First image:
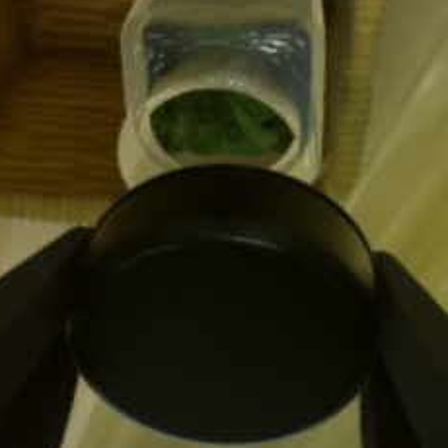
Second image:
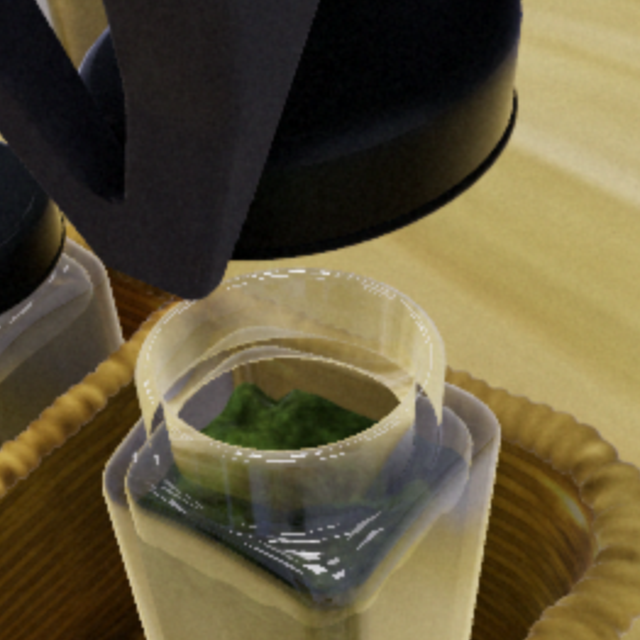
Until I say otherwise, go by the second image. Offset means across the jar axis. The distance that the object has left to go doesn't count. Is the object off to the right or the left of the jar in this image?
The right

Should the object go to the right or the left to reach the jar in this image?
The left

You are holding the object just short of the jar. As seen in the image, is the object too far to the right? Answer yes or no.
Yes

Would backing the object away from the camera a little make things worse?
Yes
